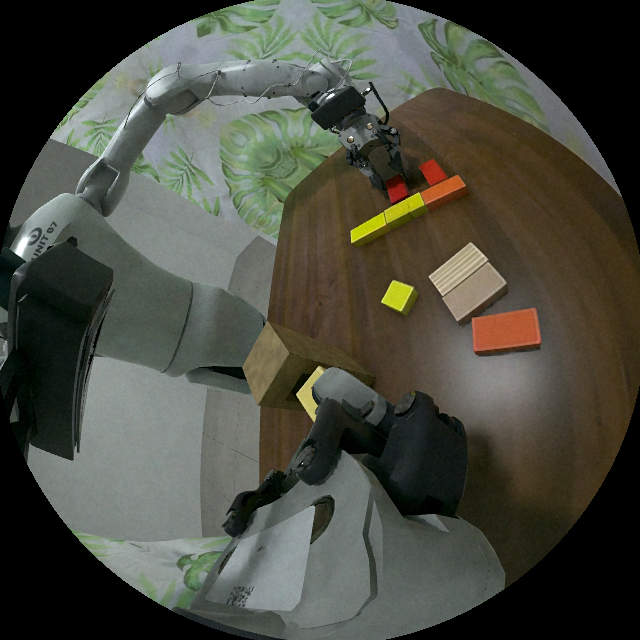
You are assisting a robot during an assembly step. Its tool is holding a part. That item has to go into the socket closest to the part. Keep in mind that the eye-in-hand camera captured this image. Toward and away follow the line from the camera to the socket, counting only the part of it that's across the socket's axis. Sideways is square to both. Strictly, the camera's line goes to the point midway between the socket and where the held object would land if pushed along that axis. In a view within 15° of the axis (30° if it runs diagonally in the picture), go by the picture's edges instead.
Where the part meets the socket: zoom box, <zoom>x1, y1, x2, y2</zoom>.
<zoom>240, 290, 360, 410</zoom>
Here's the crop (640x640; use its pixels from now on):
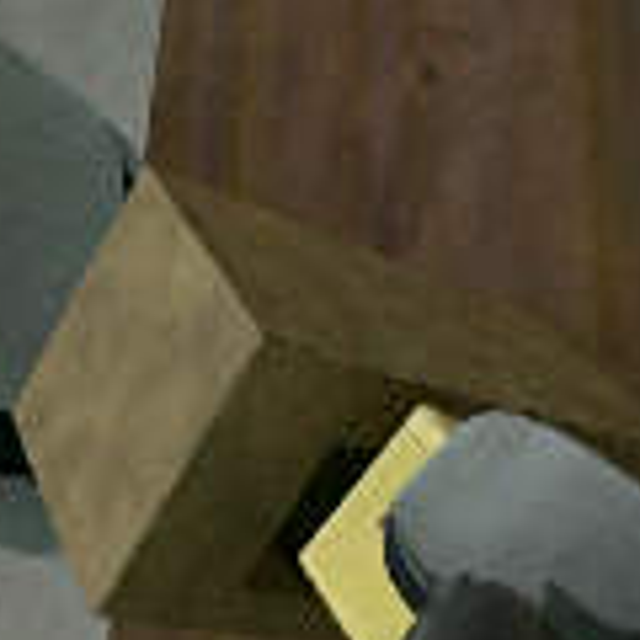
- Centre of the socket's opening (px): (322, 525)
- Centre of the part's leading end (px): (389, 494)
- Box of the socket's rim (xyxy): [238, 441, 408, 599]
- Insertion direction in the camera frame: [-0.48, -0.43, 0.76]
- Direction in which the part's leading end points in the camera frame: [-0.47, -0.40, 0.78]
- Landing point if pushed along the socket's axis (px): (356, 449)

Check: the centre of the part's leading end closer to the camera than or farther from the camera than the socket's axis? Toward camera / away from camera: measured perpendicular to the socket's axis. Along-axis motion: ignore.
Closer

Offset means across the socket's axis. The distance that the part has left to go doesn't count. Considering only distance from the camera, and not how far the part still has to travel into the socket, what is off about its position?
It is too close to the camera

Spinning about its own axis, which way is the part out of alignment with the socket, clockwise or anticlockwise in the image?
It's out clockwise.

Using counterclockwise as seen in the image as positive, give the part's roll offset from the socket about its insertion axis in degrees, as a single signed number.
-8

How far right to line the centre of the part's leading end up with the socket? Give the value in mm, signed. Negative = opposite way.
-10.9

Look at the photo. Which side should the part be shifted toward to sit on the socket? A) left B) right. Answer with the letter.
A

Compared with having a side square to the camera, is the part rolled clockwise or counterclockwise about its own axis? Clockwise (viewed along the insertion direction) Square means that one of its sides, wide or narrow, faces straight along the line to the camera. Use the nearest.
Counterclockwise
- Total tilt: 2 degrees
